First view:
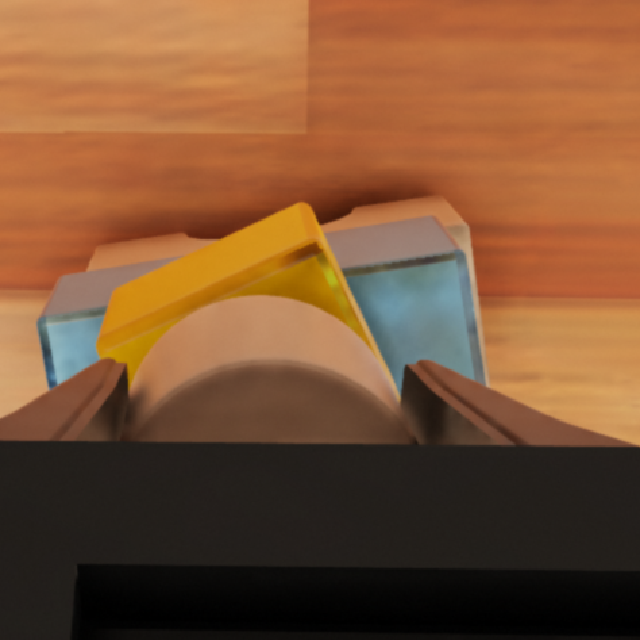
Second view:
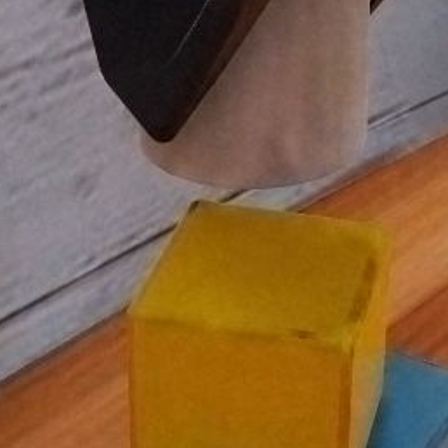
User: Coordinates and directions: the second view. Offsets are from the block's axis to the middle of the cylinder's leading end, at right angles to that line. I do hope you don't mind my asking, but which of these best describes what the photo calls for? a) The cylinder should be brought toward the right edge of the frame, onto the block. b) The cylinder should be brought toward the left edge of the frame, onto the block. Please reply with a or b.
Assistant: a
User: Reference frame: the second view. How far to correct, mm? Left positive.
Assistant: -1.9 mm
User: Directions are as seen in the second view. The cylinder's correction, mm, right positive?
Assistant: 1.9 mm
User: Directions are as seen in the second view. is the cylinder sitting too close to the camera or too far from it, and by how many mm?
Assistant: too far from the camera, 1.4 mm
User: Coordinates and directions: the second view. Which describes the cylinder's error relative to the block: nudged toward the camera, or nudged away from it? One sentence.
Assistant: It's nudged away from the camera.
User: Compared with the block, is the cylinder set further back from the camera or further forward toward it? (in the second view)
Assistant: Further back
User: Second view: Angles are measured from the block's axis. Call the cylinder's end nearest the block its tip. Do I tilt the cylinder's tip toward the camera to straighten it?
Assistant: No.
